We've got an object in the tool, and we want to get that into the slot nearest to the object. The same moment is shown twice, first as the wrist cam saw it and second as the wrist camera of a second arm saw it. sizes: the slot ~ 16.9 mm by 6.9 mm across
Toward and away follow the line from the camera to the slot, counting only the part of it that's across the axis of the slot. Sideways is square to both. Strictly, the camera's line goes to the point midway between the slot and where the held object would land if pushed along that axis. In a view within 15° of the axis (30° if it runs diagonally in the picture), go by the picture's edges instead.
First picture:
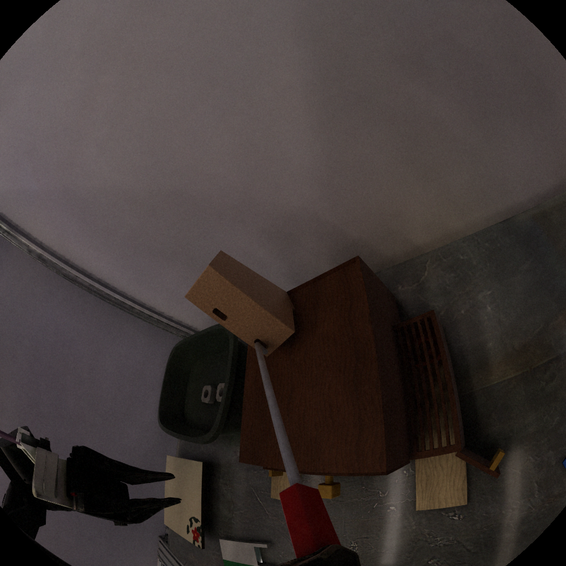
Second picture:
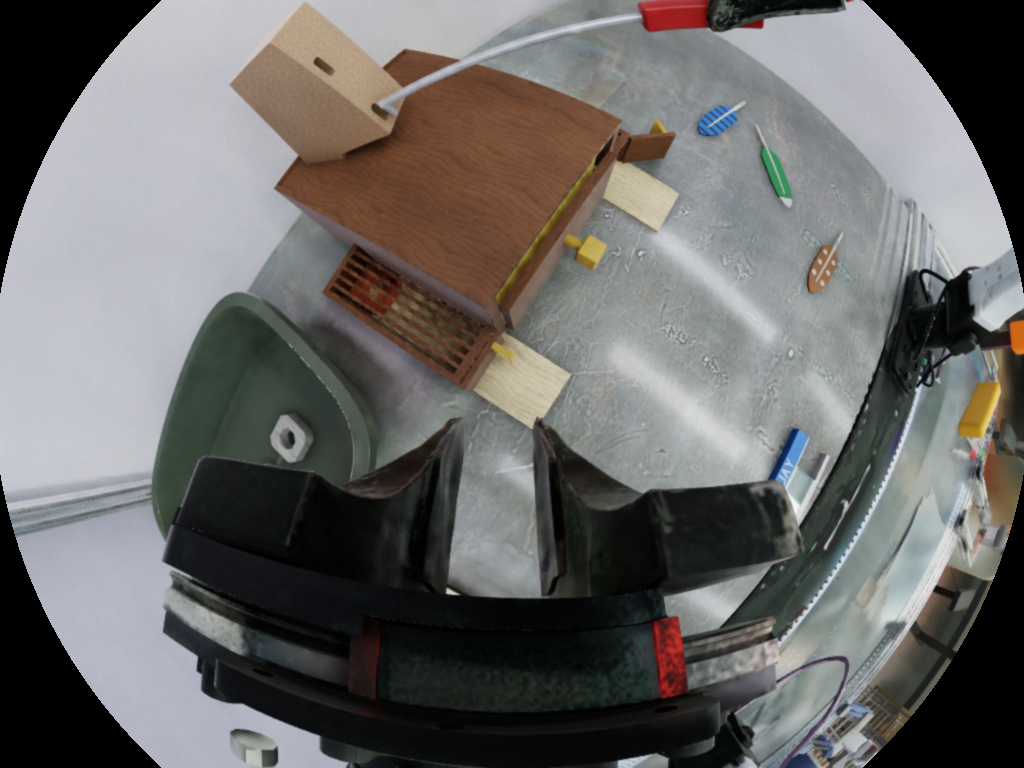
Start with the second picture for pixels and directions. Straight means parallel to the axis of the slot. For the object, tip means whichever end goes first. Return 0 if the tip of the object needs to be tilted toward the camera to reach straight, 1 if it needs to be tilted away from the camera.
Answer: 1
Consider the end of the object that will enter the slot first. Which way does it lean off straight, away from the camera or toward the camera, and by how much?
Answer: Toward the camera, 12.2°
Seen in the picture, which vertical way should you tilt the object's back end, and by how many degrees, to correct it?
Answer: Down, 6.4°
